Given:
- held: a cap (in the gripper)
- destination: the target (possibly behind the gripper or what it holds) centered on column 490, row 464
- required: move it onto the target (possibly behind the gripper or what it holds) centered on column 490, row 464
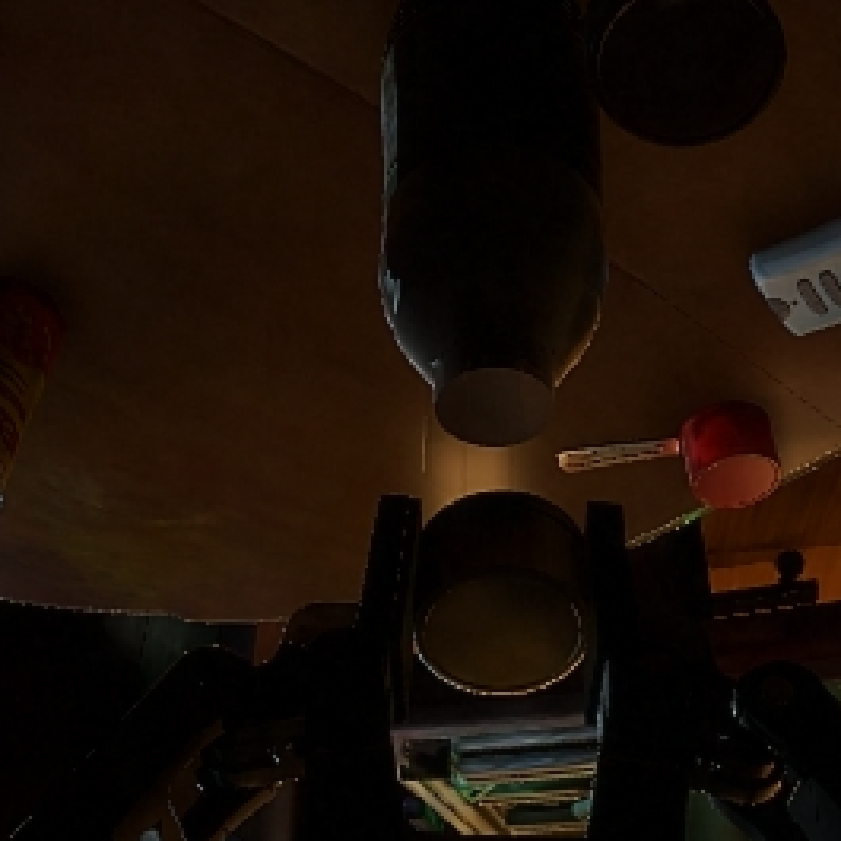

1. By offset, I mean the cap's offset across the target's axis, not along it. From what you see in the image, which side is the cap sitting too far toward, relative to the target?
The right
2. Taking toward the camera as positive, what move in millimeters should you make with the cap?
8 mm
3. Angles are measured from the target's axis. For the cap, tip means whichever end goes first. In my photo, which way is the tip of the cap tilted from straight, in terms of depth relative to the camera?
Away from the camera
